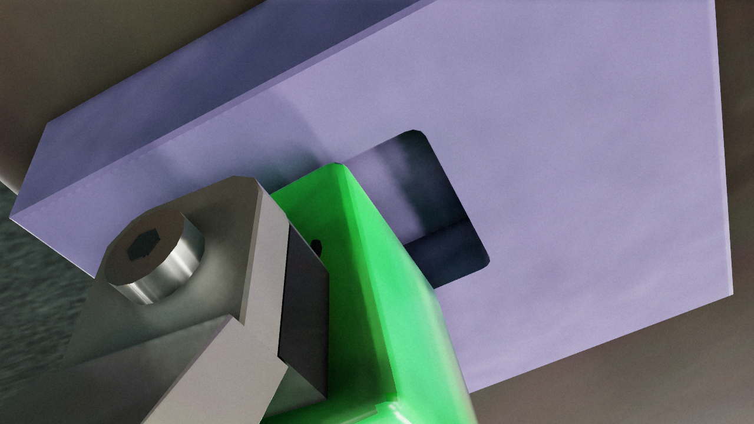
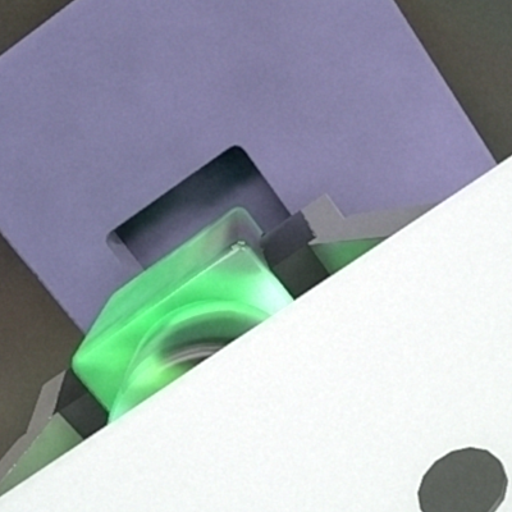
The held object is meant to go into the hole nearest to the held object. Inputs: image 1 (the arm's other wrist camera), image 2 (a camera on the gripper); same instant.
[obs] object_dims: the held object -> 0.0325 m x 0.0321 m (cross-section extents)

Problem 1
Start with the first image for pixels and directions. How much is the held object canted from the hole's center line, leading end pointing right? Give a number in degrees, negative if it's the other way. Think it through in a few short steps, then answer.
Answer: Leading end at (296, 279)
20 mm back along its center line: (310, 401)
If it were straight, that would be at (306, 406)
The difference has a component of 5.4 px right
At about 8.38 px/mm, that's 5.4 / 8.38 = 0.6 mm
Its tail end leans asin(0.6 / 20) = 2° that way, so its leading end points left
Final answer: -2
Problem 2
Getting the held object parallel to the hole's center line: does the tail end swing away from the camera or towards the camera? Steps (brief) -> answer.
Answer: If it were straight, the held object would be seen about 50° from end-on
It's seen about 47° from end-on
Its tail end leans 50 - 47 = 3° towards the camera, so its leading end points away from the camera
Final answer: Away
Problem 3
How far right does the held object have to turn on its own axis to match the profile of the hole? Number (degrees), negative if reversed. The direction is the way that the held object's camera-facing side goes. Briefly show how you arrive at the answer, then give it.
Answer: Across its leading end, its midline runs from (204, 325) to (395, 229)
Matched to the hole, that would run from (203, 324) to (396, 230)
So it's rolled about 1° left
Final answer: 1
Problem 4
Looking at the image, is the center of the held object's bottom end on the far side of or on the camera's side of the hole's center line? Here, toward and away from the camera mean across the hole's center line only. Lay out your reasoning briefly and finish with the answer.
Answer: The first image: leading end at (296, 279), hole at (362, 247)
The second image: leading end at (223, 314), hole at (219, 255)
Let g be the gap along the axis, d the offset away from the first image's camera, and s the offset to the right in the first image
s ≈ -10.3 mm
In the first image it looks 2.8 mm out along the axis: 0.74 g + 0.67 d + 0.05 s = 2.8
In the second image it looks -0.5 mm across the axis (right is positive): 0.99 d - 0.11 s = -0.5
Solving: g = 6.0 mm, d = -1.6 mm
Final answer: Camera's side
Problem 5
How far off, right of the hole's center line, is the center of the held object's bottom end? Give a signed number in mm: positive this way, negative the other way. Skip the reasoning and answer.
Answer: -10.3
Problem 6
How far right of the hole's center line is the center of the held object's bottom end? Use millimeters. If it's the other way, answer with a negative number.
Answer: -10.3
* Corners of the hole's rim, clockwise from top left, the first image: (205, 227), (419, 124), (495, 263), (320, 336)
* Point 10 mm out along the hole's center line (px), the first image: (371, 298)
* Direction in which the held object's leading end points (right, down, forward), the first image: [-0.18, -0.65, 0.74]
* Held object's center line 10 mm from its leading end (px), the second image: (222, 331)
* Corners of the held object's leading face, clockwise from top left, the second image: (107, 297), (239, 200), (337, 330), (207, 422)
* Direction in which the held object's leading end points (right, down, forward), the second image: [-0.02, -0.18, 0.98]
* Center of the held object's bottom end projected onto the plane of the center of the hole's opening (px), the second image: (222, 304)
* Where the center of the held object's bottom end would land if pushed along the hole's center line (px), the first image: (294, 249)
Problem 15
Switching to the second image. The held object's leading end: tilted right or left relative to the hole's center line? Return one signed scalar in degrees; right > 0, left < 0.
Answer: 3
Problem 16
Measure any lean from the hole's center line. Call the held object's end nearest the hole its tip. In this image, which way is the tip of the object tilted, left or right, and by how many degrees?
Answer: Right, 3 degrees
